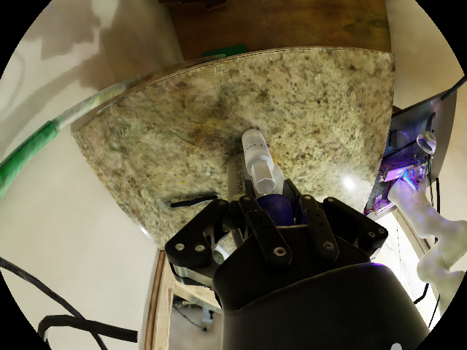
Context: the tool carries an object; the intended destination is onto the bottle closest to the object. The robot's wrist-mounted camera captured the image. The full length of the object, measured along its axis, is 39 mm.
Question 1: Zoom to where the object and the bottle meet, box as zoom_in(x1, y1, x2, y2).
zoom_in(230, 150, 330, 250)
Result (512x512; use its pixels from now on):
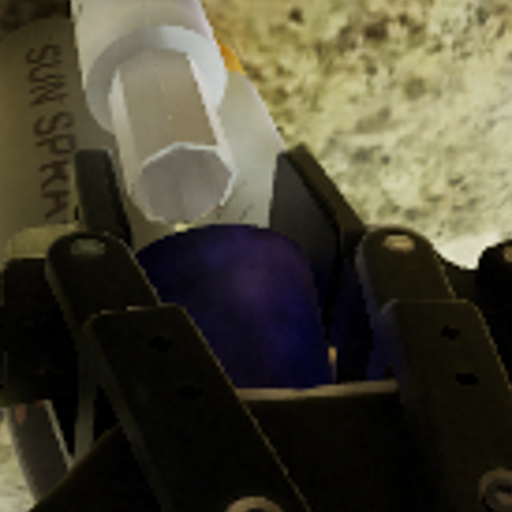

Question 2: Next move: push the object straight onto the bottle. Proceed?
No. Swing the object's tail end 4° right and 4° closer to the camera, pivoting on its leading end. Shift the object 10 mm farther from the camera. Then push it straight on.
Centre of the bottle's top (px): (182,185)
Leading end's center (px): (211,287)
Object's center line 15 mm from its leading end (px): (222,360)
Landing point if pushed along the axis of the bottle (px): (175,150)
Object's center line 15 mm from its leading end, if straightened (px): (227,355)
